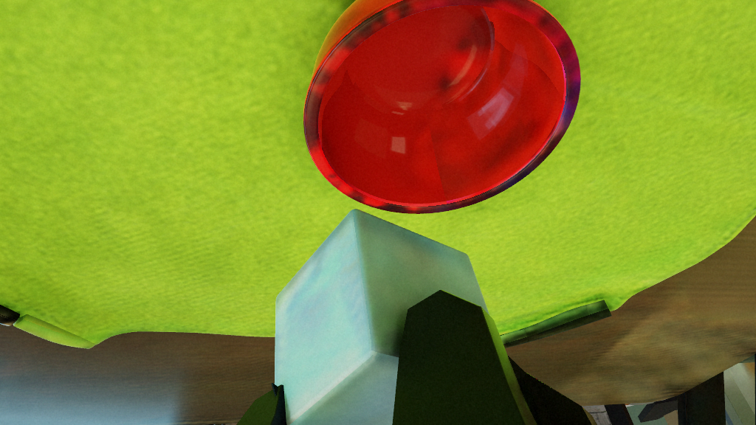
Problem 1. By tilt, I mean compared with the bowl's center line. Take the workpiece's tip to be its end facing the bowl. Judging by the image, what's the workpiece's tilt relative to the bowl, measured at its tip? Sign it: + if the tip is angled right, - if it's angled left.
-2.5°
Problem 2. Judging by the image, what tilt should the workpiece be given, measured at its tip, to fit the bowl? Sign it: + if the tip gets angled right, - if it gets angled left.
2.5°
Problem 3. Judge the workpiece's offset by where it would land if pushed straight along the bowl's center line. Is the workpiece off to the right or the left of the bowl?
It's off to the left.
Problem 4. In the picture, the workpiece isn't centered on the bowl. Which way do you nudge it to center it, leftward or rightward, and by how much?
Rightward, 17 mm
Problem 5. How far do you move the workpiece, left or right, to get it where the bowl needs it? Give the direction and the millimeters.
17 mm right
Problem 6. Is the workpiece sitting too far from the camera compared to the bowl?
Yes
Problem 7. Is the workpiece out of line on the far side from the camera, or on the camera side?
On the far side from the camera, 12 mm.
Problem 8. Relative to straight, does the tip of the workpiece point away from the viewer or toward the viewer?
away
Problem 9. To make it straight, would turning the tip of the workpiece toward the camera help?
Yes
